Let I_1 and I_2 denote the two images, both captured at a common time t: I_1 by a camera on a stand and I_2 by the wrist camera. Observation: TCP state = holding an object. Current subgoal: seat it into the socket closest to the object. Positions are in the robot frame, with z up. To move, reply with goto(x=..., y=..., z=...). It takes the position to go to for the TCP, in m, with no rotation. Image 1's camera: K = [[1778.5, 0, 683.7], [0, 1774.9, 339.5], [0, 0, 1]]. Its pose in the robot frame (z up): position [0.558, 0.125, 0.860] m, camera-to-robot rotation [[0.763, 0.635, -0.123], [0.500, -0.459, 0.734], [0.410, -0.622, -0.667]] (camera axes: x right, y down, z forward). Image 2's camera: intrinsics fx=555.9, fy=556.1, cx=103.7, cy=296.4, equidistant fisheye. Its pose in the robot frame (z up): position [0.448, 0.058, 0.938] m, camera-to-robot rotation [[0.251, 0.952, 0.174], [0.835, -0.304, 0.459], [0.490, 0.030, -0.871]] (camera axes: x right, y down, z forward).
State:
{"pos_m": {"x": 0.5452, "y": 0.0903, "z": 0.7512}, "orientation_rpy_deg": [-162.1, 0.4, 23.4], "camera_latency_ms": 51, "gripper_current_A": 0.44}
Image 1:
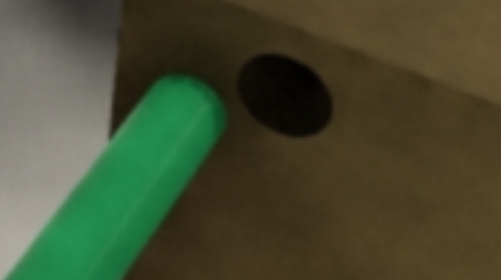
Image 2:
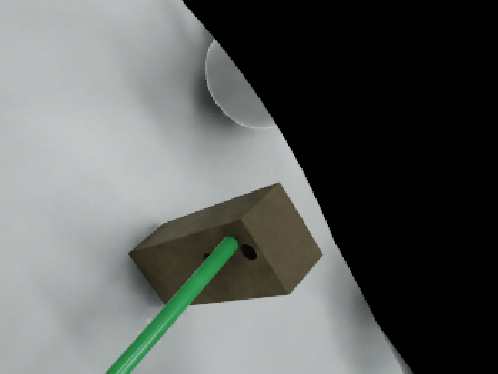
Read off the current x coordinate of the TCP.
0.5452 m

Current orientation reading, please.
[-162.1, 0.4, 23.4]

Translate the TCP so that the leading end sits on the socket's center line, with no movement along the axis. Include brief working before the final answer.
Now at {"x": 0.5452, "y": 0.0903, "z": 0.7512}
Move by {"x": 0.0075, "y": 0.0028, "z": 0.0044}
x: 0.5452 + 0.0075 = 0.5527
y: 0.0903 + 0.0028 = 0.0931
z: 0.7512 + 0.0044 = 0.7556
Final answer: goto(x=0.5527, y=0.0931, z=0.7556)
